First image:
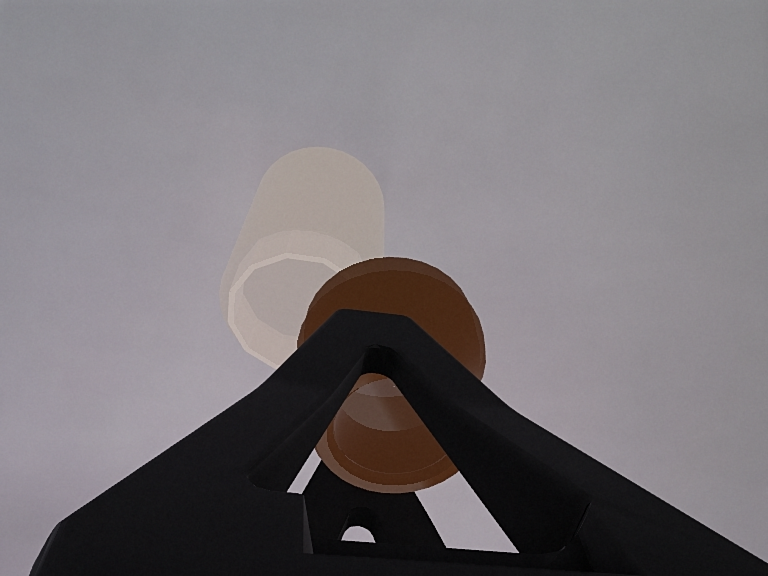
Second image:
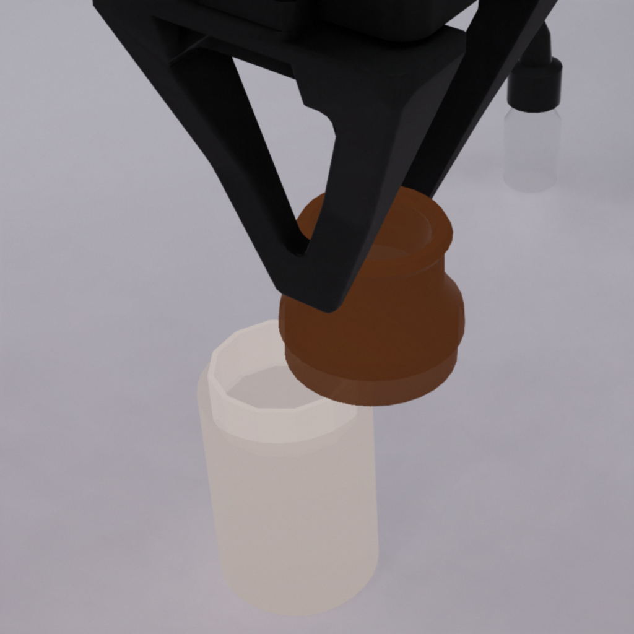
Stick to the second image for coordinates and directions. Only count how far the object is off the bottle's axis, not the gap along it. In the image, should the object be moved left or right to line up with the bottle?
Left

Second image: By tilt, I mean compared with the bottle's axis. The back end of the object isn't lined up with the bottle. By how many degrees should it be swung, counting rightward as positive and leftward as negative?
-3°

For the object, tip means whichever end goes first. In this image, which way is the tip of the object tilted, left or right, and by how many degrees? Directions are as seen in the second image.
Left, 3 degrees

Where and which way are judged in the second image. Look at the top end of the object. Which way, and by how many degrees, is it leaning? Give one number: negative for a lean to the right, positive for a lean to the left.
-3°

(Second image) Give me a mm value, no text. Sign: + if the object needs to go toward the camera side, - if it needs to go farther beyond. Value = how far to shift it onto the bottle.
-8

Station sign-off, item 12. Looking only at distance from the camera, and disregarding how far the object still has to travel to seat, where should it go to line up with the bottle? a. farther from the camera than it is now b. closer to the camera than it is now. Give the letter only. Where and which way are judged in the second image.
a

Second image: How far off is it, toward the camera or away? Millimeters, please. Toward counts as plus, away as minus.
+8 mm
